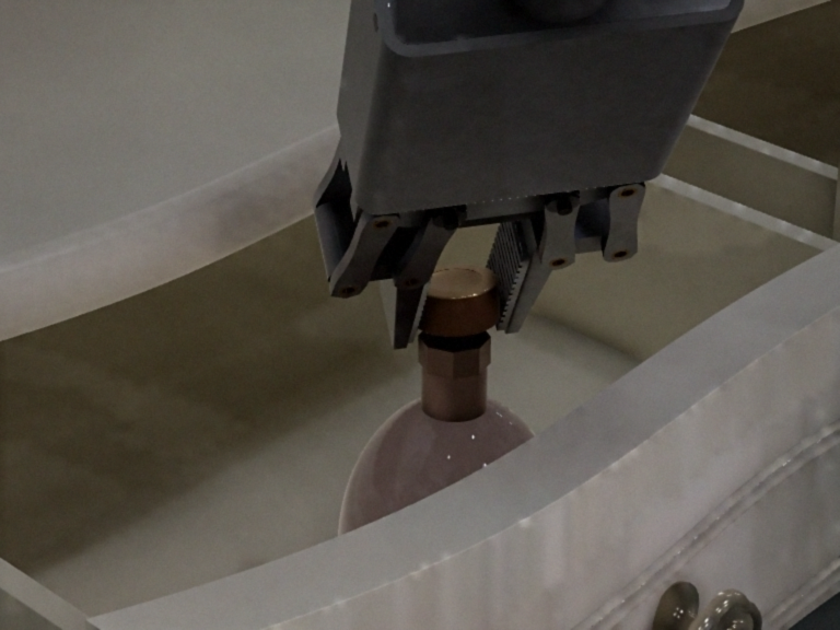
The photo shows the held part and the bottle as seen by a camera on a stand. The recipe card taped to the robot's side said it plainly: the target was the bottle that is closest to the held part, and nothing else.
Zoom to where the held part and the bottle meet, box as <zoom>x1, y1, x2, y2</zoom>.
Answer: <zoom>400, 250, 540, 390</zoom>
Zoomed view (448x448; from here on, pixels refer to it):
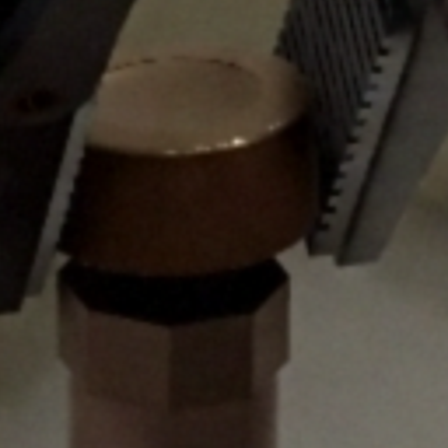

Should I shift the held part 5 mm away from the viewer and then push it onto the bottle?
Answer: No. That move goes the wrong way. Tilt the held part's tail end 3 degrees to the right and 4 degrees toward the viewer, pivoting on its lower end. Move the held part 5 mm toward the viewer. Then guide it straight on.

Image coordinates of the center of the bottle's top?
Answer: [173, 273]

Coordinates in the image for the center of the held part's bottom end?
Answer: [178, 221]

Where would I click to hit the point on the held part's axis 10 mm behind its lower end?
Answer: [174, 132]

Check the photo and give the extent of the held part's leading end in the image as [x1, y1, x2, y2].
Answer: [38, 166, 319, 279]

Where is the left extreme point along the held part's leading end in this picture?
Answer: [37, 227]

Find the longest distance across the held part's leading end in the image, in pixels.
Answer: 281 px

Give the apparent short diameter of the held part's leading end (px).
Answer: 112 px

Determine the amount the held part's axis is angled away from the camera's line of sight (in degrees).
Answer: 67 degrees

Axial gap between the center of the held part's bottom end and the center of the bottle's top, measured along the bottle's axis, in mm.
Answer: 3 mm

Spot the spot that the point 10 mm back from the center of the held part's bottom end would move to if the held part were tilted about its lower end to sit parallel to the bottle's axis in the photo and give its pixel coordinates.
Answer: [179, 135]

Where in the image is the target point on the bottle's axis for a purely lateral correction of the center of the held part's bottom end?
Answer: [173, 244]

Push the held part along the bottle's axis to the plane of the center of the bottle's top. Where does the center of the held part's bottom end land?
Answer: [178, 250]
